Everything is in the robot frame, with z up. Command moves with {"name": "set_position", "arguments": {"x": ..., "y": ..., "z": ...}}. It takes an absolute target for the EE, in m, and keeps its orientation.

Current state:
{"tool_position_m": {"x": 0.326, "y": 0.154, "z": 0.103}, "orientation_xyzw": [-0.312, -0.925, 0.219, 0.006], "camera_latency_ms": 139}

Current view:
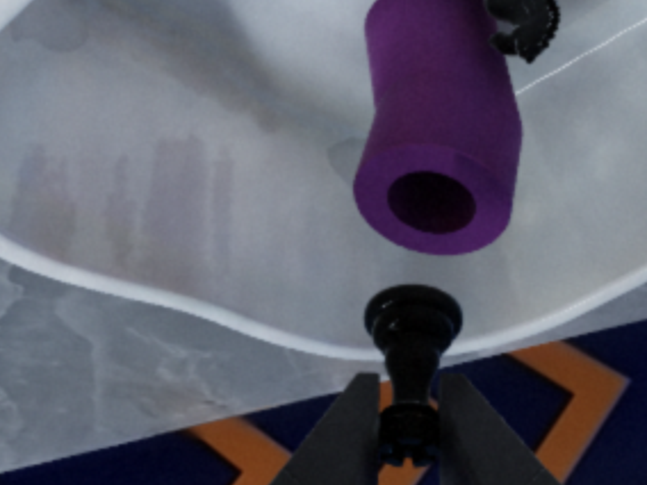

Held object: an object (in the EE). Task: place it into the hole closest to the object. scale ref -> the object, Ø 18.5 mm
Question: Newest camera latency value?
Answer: 139 ms
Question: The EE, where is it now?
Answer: {"x": 0.326, "y": 0.154, "z": 0.103}
